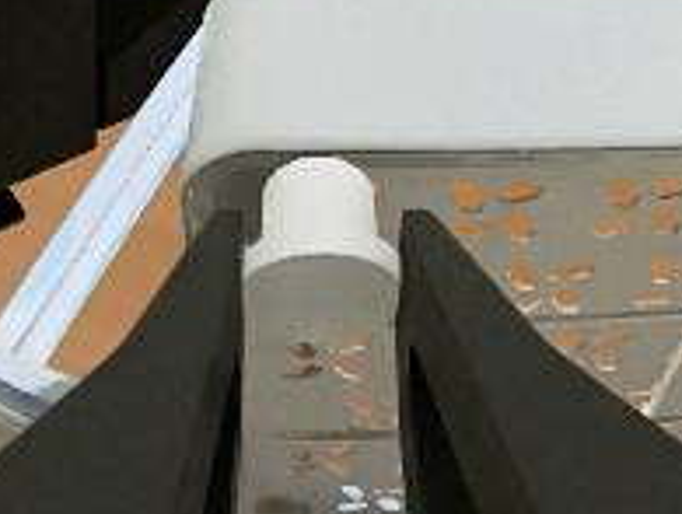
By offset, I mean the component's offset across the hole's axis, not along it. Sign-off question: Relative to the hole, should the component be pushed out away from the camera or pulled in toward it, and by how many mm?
Out away from the camera, 6 mm

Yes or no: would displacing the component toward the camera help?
No

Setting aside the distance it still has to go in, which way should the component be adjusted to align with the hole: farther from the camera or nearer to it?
Farther

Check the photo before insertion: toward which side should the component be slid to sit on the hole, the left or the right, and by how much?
The left, 7 mm

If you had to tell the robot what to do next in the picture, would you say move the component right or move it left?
I'd say move it left.
